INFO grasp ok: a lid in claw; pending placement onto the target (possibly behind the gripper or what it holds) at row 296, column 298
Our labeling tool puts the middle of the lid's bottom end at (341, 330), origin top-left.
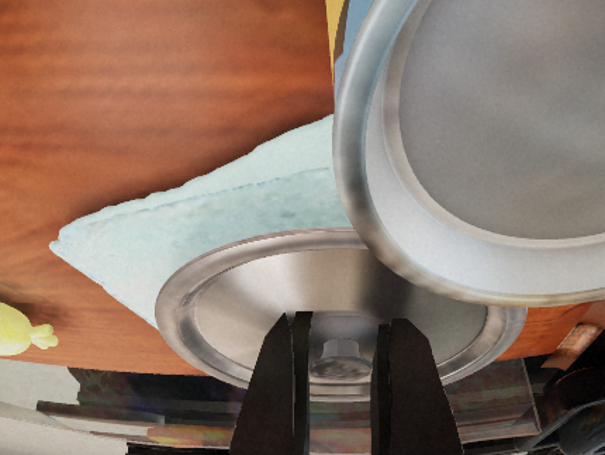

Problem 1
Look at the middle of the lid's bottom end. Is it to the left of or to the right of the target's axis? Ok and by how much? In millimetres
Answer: right, 11.7 mm

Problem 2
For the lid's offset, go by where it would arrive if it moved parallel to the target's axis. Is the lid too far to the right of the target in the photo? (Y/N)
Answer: Y

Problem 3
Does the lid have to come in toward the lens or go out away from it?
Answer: out

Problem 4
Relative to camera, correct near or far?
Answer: Far

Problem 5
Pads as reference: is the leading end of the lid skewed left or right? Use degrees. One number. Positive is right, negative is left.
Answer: 0

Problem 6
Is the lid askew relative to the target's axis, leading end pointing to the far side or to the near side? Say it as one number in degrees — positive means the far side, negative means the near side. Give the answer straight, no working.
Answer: 1
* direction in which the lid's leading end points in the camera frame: [0.03, -0.70, 0.72]
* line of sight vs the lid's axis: 63 deg
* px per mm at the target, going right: 3.4
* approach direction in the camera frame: [-0.02, -0.70, 0.71]
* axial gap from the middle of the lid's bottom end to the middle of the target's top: 12.8 mm
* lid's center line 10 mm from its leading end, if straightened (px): (343, 363)
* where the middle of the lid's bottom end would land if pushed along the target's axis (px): (338, 291)
